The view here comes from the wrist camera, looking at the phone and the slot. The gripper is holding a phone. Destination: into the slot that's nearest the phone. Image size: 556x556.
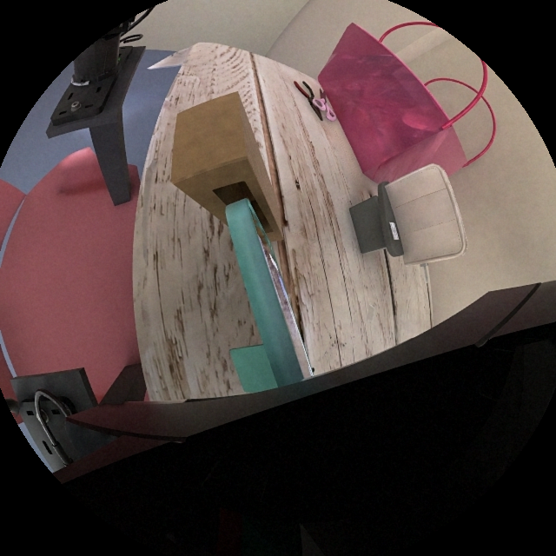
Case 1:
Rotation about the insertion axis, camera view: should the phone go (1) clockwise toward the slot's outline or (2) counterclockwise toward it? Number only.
2
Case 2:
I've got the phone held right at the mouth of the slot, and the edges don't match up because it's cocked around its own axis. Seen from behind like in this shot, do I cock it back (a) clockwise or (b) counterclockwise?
b
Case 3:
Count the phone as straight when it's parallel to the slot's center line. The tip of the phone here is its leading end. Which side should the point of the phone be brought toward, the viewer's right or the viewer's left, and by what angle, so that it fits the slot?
The viewer's right, 7°
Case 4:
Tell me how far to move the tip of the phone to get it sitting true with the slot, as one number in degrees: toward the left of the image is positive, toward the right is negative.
-7°
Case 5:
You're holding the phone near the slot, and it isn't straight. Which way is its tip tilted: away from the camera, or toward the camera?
away
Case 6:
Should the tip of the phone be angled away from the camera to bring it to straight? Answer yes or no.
no
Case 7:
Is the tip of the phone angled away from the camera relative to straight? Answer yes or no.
yes
